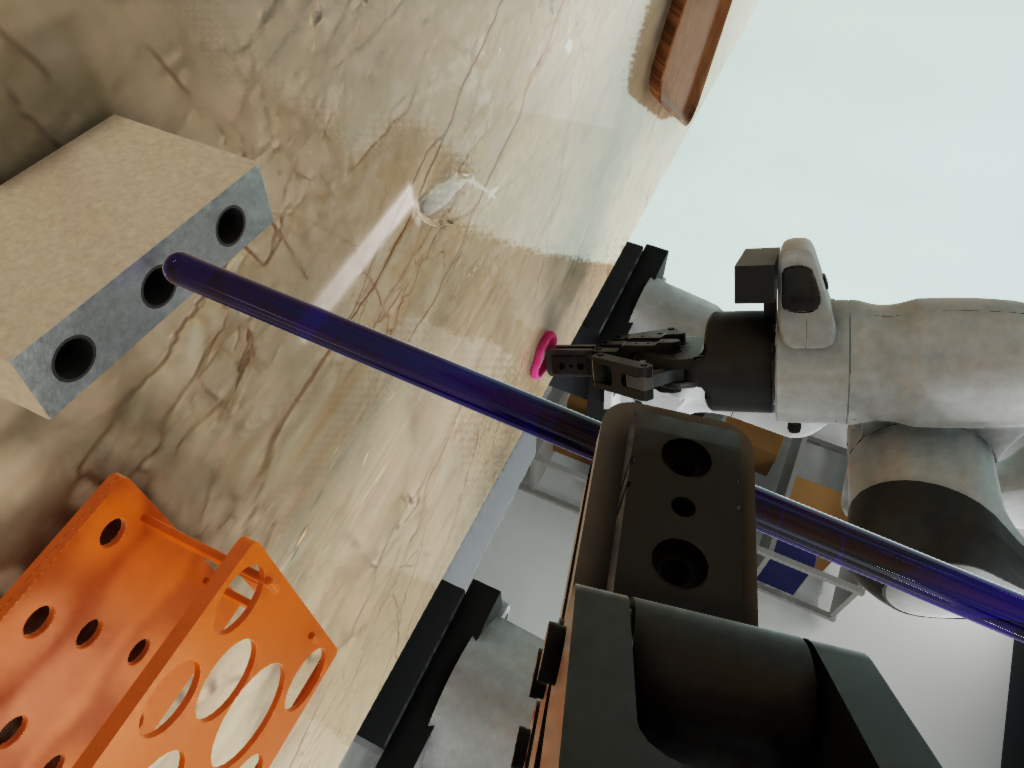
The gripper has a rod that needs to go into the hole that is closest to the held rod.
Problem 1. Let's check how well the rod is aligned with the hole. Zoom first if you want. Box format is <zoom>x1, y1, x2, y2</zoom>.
<zoom>100, 170, 310, 380</zoom>
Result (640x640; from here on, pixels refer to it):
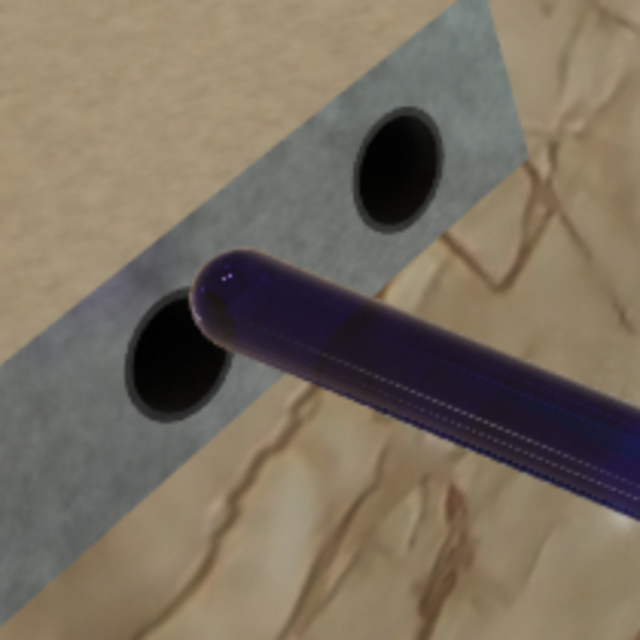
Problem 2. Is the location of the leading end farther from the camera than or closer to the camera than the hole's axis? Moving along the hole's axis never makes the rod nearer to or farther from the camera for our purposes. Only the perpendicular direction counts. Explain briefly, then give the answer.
Leading end at (207, 284), hole at (181, 355)
Gap along the axis ≈ 2.3 mm
Pushed straight in, it lands at (178, 273)
Its miss has a component of 33.9 px closer to the camera
Scale that way ≈ 11.88 px/mm
Offset = 33.9 / 11.88 = 2.9 mm
So: closer
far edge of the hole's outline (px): (221, 370)
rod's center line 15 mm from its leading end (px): (404, 366)
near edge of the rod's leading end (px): (176, 271)
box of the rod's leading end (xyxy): [172, 241, 241, 327]
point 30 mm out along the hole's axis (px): (576, 513)
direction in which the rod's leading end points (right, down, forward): [-0.90, -0.36, 0.25]
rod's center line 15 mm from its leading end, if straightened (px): (404, 361)
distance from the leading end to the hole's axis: 5.5 mm
